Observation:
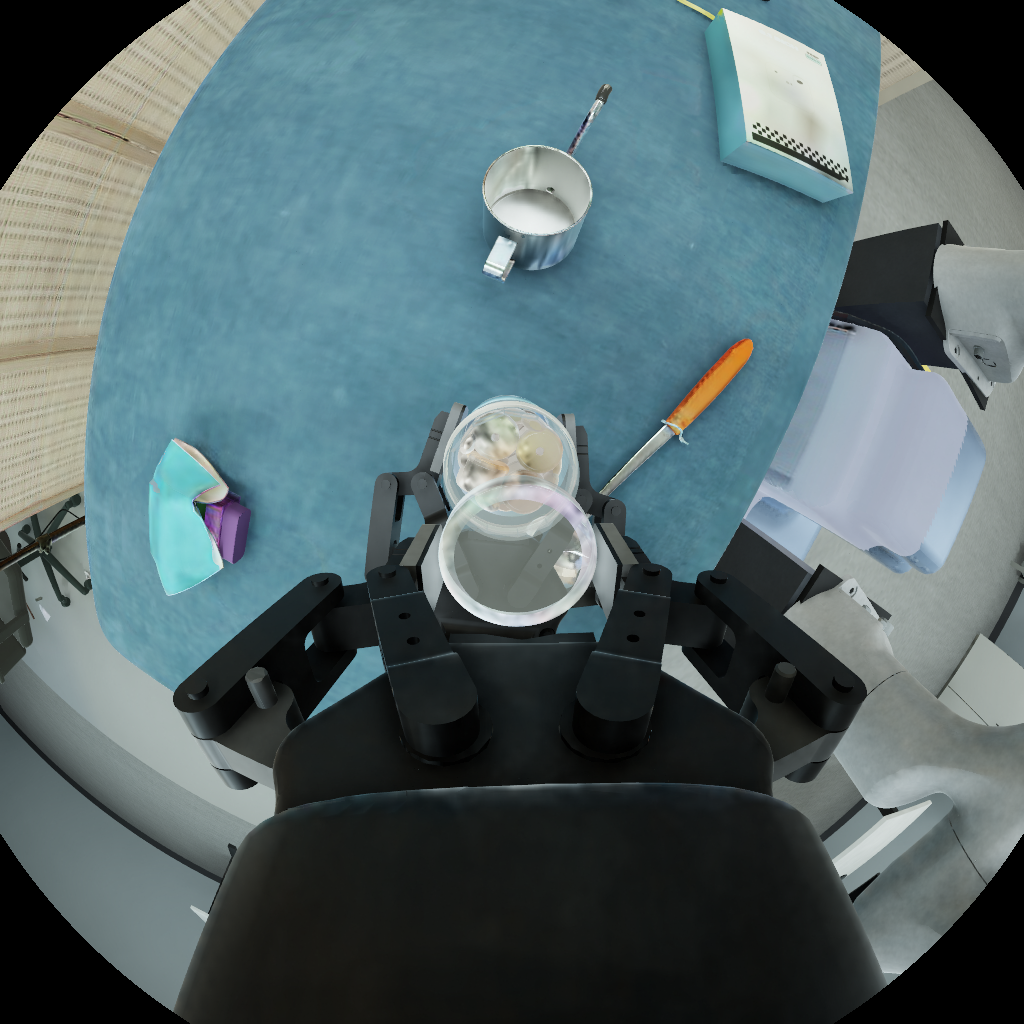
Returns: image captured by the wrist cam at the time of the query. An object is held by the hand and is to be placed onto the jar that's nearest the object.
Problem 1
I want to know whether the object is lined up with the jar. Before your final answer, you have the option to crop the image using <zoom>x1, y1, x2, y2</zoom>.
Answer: <zoom>290, 290, 710, 710</zoom>
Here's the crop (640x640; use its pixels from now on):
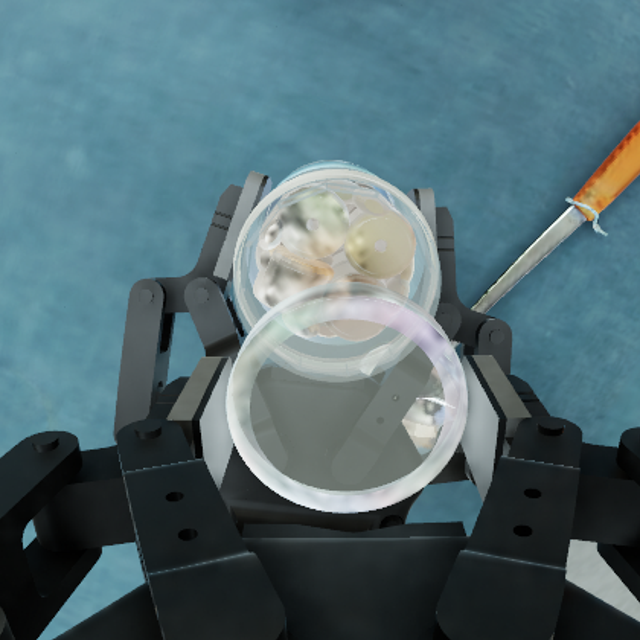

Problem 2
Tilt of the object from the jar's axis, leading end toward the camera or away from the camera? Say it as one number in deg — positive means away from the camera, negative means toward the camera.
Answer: 0

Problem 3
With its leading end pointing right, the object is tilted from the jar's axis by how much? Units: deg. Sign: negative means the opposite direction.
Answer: 0

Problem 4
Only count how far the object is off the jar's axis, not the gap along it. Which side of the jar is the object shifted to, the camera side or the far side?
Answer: The far side, 24.3 mm.

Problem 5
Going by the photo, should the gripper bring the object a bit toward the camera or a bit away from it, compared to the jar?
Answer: A bit toward the camera, 24.3 mm.
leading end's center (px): [347, 394]
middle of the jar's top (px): [340, 284]
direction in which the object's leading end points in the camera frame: [-0.01, -0.32, 0.95]
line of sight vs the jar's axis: 14°
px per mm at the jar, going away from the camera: 3.9

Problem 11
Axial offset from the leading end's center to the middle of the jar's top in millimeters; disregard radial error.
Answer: Unclear from nearly end-on: about 8 to 25 mm. A side view would settle it.
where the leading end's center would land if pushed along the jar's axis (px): [345, 375]
